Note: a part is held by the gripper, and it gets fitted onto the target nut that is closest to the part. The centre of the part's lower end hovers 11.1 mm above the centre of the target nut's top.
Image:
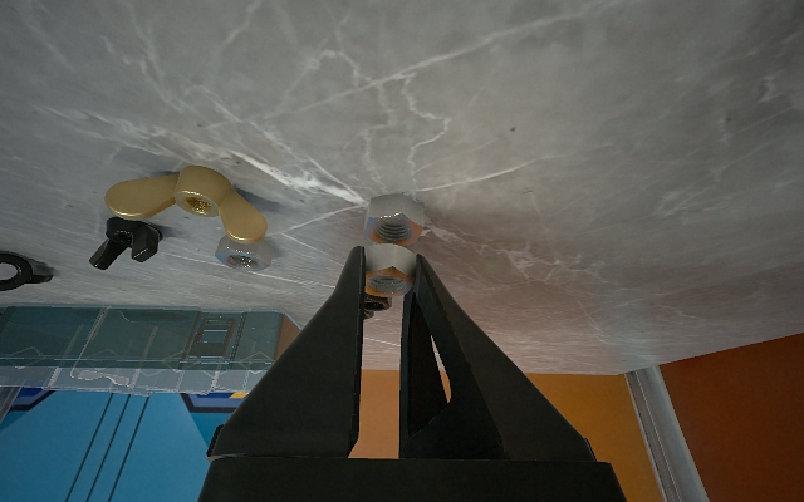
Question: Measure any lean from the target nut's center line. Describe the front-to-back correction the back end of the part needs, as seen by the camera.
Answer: Leaning away from the camera

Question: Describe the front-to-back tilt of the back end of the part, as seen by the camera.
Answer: Leaning toward the camera

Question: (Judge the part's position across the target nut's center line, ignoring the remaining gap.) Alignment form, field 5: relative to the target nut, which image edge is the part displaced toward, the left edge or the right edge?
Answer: Left edge

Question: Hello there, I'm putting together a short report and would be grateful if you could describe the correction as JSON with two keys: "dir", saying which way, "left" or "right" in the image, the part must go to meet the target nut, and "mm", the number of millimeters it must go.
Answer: {"dir": "right", "mm": 2.1}

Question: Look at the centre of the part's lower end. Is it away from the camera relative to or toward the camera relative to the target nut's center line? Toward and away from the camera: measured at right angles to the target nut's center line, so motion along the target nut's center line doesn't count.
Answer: away

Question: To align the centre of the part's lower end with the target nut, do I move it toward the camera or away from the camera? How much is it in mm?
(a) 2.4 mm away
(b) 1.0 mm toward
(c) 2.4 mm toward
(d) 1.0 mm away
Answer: c
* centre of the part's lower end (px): (387, 258)
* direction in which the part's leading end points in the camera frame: [0.02, -0.84, 0.55]
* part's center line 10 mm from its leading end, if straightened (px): (386, 281)
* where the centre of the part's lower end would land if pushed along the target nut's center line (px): (388, 236)
